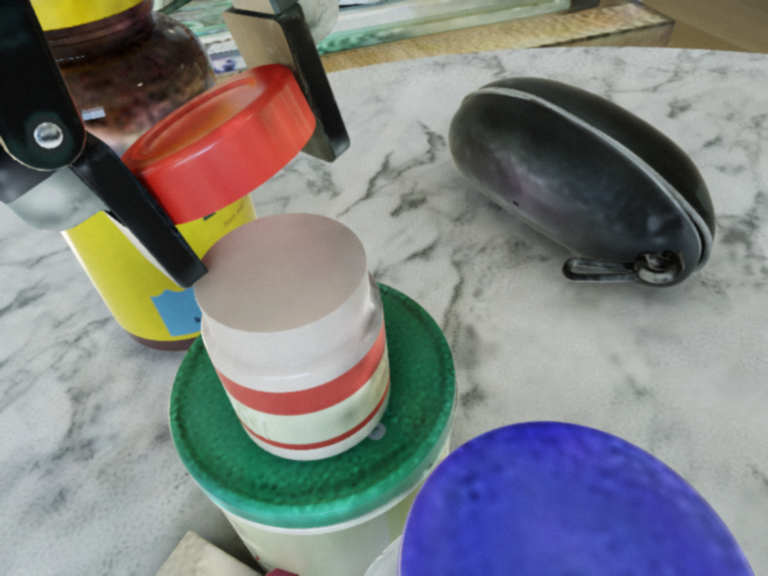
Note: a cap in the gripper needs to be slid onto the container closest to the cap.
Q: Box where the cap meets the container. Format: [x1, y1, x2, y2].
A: [70, 50, 470, 450]
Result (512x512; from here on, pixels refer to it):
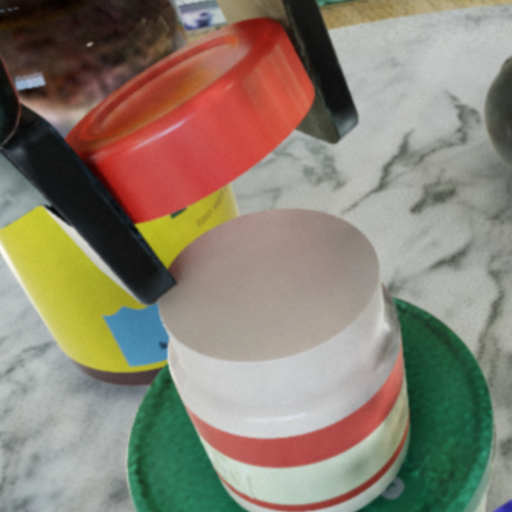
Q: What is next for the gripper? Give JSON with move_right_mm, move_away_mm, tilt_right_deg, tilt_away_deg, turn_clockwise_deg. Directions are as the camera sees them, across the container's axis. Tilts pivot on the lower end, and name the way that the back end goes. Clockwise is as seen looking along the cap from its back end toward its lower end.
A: {"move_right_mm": 3.7, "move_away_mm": -20.4, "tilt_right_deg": 18, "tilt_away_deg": -13, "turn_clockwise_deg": 0}
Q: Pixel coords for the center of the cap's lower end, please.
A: (210, 147)
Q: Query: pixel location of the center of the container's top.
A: (268, 276)
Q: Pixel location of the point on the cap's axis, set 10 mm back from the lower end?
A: (176, 99)
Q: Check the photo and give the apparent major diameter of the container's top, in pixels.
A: 226
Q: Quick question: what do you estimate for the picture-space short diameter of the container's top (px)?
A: 149
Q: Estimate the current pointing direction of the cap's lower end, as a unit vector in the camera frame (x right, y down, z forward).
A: [0.42, 0.70, 0.57]
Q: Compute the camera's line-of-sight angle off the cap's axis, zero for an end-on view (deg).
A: 74
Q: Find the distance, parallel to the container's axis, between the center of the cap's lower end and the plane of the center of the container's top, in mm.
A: 16 mm
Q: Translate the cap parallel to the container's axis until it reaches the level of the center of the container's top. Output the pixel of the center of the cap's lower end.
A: (230, 215)
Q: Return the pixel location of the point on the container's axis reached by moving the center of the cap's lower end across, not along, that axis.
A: (249, 206)
